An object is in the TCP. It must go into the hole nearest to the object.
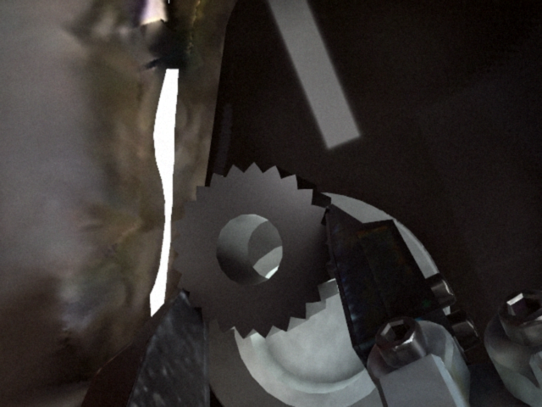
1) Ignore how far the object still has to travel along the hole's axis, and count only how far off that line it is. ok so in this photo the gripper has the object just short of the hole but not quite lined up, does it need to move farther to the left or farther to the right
farther to the right

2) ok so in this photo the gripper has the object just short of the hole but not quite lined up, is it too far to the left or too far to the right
too far to the left

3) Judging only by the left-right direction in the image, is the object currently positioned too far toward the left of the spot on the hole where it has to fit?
Yes

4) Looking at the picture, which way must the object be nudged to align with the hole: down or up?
Down
